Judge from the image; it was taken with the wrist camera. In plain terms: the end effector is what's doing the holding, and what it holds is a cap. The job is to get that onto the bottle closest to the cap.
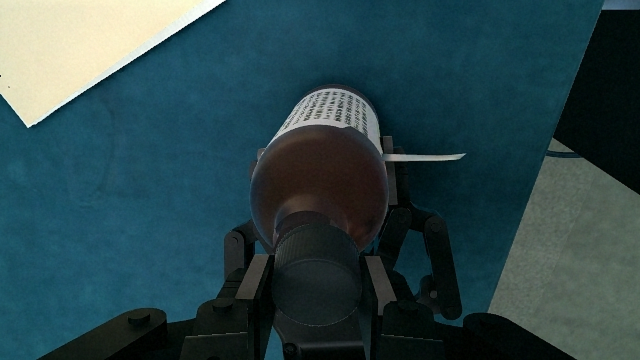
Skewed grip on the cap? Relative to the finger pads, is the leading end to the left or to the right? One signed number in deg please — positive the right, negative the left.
1

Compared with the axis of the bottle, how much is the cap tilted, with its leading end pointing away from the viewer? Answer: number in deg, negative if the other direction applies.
-6

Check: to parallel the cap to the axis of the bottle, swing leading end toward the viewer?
no

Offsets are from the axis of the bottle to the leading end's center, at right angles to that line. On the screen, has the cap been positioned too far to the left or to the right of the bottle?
It has been positioned too far to the right.

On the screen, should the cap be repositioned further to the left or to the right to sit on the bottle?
It should be repositioned further to the left.

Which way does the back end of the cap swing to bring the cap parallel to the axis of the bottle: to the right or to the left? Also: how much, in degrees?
left, 5°

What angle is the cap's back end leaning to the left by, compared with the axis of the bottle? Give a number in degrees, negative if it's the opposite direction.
-5
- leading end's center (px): [317, 257]
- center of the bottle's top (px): [306, 251]
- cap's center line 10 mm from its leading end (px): [316, 276]
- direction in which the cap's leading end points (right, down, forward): [0.02, -0.46, 0.89]
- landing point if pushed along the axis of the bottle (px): [318, 253]
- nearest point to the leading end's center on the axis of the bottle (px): [305, 255]
